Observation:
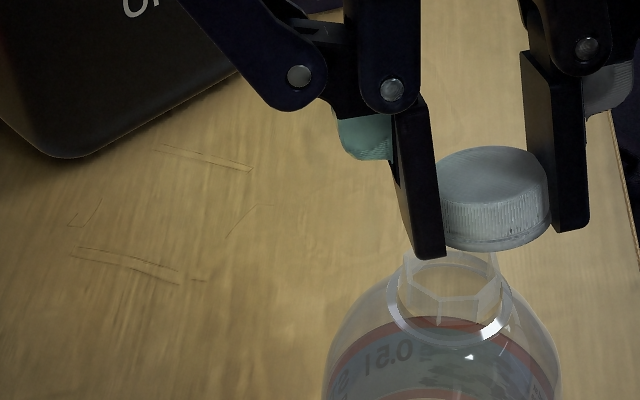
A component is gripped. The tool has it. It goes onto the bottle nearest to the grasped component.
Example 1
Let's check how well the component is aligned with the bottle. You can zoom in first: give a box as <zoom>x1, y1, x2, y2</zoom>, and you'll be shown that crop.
<zoom>370, 80, 640, 350</zoom>
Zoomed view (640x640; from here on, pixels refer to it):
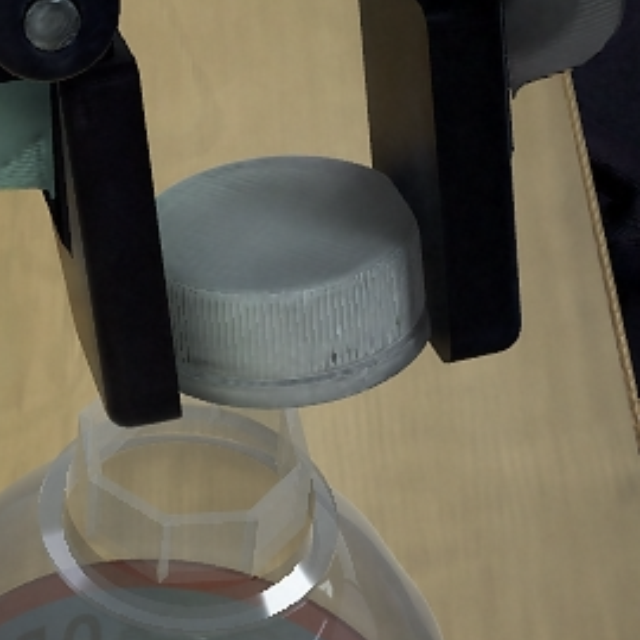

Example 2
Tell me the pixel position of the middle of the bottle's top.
(194, 440)

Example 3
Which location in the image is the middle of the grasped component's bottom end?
(282, 327)

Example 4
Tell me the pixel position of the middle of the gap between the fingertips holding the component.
(290, 345)

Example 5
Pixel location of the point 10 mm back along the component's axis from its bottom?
(274, 240)

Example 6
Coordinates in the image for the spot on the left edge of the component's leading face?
(136, 333)

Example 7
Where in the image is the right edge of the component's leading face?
(433, 321)

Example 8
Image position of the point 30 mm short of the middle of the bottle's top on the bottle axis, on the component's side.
(214, 211)

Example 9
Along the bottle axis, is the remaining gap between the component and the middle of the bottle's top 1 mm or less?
no

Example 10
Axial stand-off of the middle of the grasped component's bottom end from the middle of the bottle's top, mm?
9 mm

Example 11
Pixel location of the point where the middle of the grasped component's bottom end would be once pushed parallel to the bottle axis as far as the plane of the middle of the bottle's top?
(274, 394)

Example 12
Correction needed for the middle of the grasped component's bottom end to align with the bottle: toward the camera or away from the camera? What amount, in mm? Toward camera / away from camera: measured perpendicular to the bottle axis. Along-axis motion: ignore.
toward, 8 mm

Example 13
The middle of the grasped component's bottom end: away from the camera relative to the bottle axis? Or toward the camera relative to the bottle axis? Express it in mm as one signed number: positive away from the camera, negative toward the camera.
+8

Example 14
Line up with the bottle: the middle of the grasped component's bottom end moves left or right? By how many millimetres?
left, 7 mm

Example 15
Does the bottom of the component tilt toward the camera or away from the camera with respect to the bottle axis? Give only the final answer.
toward

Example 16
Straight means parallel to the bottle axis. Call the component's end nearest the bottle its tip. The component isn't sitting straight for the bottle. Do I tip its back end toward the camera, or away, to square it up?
Toward

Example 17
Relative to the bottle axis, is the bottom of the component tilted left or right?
right

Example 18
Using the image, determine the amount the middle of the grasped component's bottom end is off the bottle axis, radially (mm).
11 mm
